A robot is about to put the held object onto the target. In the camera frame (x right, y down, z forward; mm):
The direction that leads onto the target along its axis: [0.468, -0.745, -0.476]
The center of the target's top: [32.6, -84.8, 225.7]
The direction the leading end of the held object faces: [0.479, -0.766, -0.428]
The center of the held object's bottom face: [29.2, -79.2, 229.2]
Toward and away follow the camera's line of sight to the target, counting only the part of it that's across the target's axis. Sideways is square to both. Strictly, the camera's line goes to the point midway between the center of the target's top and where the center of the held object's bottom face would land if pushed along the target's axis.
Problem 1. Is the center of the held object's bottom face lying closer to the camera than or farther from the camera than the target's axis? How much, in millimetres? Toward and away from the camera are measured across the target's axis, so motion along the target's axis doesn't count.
0 mm

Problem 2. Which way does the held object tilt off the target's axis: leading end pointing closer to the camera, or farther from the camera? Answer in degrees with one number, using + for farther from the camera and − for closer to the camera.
3

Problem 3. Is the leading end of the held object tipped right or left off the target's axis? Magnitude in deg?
0°
